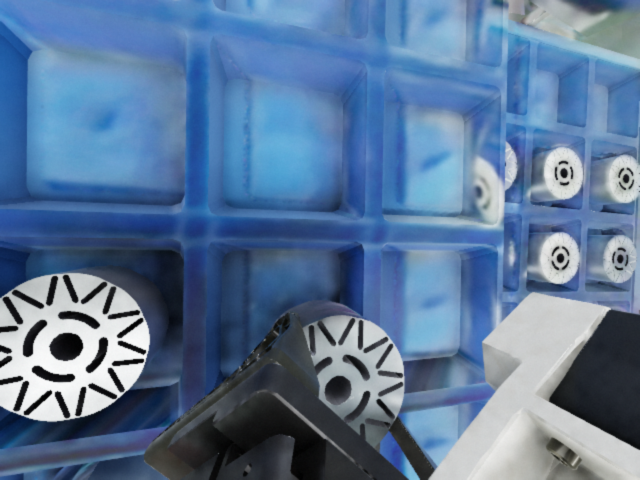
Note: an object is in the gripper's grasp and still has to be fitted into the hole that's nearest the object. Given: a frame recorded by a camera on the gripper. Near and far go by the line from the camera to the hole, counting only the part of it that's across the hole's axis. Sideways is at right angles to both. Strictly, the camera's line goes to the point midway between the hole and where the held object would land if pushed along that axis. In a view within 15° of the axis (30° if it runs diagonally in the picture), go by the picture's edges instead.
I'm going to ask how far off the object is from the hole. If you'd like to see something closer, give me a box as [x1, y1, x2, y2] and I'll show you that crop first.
[80, 90, 470, 480]
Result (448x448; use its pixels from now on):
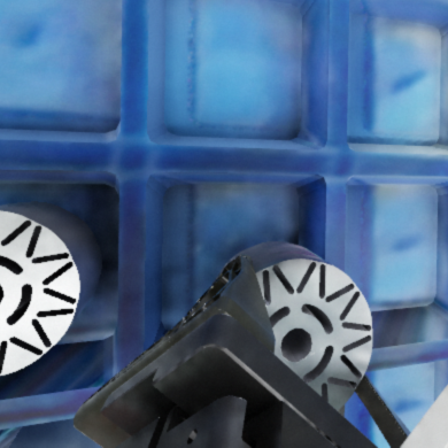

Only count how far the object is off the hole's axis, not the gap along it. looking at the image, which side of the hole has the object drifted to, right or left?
right

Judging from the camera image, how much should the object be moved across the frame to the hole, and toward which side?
4.6 mm toward the left

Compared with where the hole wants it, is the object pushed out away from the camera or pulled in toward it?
Pushed out

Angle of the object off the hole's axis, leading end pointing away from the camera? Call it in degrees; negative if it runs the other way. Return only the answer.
1

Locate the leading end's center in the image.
[273, 308]

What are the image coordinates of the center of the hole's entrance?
[241, 269]

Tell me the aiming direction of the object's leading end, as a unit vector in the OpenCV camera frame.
[-0.25, 0.01, 0.97]

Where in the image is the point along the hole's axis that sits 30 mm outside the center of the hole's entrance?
[251, 288]

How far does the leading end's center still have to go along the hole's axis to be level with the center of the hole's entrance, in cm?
0.48 cm

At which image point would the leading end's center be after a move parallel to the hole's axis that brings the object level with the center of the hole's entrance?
[271, 304]

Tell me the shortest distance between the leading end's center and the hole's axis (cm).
2.78 cm
